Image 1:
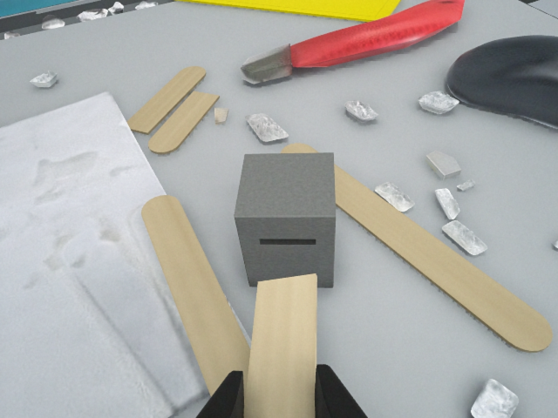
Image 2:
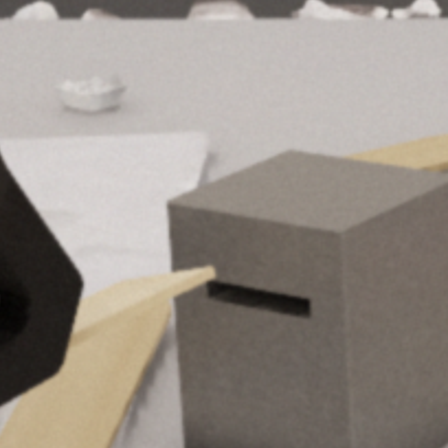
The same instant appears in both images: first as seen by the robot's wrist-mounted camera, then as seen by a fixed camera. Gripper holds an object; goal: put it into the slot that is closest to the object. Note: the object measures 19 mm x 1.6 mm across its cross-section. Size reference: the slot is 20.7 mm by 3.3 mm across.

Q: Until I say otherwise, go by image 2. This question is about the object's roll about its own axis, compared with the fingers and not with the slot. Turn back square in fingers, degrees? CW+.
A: +20°

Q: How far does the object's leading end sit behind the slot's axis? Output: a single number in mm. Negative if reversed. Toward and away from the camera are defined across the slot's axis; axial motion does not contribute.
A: -6.3

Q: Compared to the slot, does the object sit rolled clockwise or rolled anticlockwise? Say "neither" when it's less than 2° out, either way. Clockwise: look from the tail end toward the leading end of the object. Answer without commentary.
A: Anticlockwise
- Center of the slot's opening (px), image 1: (287, 241)
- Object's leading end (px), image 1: (287, 279)
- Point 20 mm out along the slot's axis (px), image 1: (284, 288)
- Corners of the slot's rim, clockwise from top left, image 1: (259, 238), (315, 239), (316, 244), (260, 244)
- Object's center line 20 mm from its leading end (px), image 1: (283, 339)
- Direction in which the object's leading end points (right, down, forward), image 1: [0.06, -0.75, 0.66]
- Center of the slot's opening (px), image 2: (258, 299)
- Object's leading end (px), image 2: (168, 278)
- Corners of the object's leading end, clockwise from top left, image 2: (122, 280), (212, 266), (215, 276), (125, 290)
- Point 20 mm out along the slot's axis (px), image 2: (178, 336)
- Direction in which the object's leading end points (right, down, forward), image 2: [0.62, -0.29, 0.73]
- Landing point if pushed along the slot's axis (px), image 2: (262, 236)
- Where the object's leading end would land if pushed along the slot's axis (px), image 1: (290, 222)

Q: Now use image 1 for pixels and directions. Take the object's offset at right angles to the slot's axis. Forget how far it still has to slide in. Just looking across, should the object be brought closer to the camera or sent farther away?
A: farther away

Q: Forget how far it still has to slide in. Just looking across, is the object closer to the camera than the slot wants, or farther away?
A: closer
